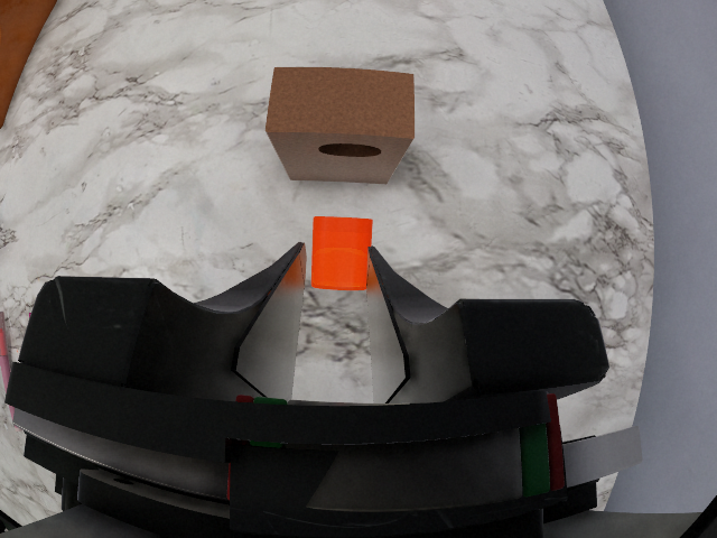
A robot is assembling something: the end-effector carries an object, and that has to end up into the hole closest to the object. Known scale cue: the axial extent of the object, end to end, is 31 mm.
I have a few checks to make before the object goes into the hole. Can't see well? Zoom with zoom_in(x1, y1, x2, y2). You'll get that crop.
zoom_in(240, 120, 460, 340)
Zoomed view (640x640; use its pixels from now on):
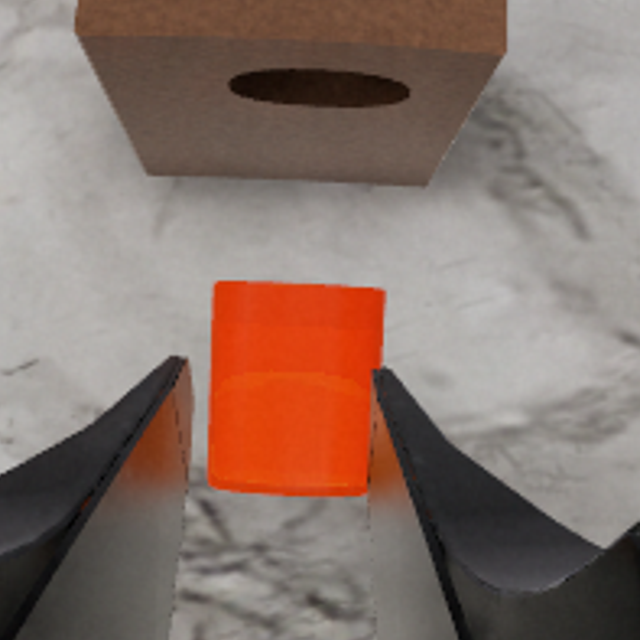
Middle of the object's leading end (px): [299, 285]
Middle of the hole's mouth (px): [319, 89]
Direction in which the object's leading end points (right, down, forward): [0.05, -0.99, -0.11]
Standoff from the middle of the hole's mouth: 30 mm
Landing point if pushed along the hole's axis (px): [308, 98]

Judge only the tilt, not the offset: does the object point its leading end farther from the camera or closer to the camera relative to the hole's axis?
Closer

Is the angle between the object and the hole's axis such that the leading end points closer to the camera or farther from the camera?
Closer

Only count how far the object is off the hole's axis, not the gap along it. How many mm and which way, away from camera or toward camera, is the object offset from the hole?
4 mm away from the camera.

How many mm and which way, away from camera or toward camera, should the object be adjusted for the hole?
4 mm toward the camera.

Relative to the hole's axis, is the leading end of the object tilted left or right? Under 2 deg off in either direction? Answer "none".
none
